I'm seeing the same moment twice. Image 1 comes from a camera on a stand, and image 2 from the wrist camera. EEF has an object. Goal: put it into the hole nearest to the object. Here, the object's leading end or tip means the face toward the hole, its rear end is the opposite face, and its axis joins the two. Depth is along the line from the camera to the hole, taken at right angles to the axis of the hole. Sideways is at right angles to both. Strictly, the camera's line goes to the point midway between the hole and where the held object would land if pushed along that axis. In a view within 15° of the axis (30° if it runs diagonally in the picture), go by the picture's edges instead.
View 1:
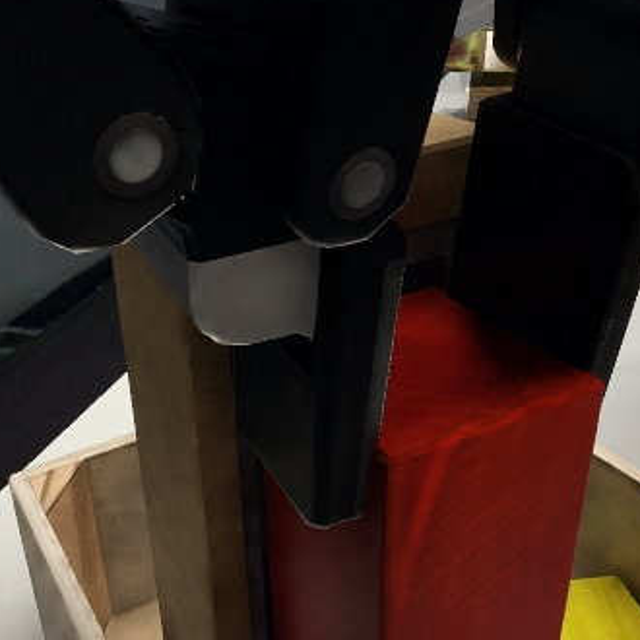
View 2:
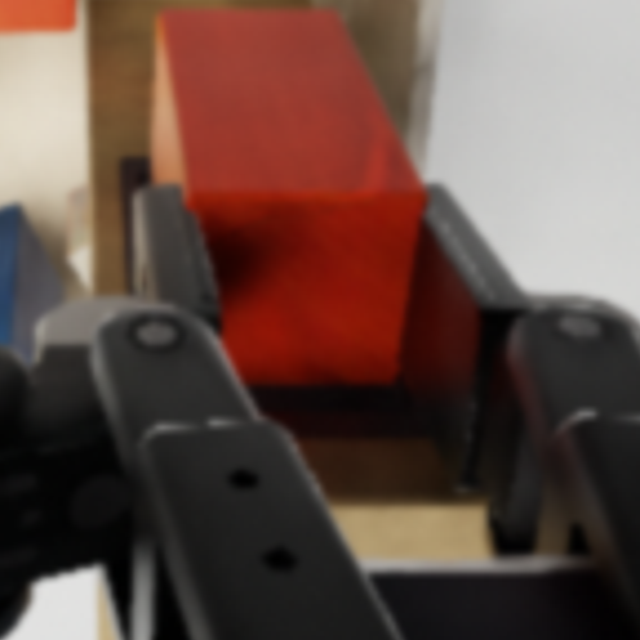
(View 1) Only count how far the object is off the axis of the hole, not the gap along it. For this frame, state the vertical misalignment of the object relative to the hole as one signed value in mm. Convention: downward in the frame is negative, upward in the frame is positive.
-1.9 mm
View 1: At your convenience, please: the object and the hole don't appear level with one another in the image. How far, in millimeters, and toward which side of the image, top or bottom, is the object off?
Toward the bottom, 1.9 mm
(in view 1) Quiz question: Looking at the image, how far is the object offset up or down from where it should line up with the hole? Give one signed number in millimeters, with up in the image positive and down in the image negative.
-1.9 mm
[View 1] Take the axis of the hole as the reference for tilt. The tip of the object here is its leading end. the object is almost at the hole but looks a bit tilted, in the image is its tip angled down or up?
its tip is angled up.
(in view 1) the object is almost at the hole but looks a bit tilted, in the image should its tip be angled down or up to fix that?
its tip should be angled down.
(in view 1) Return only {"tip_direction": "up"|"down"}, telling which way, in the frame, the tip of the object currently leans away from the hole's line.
{"tip_direction": "up"}
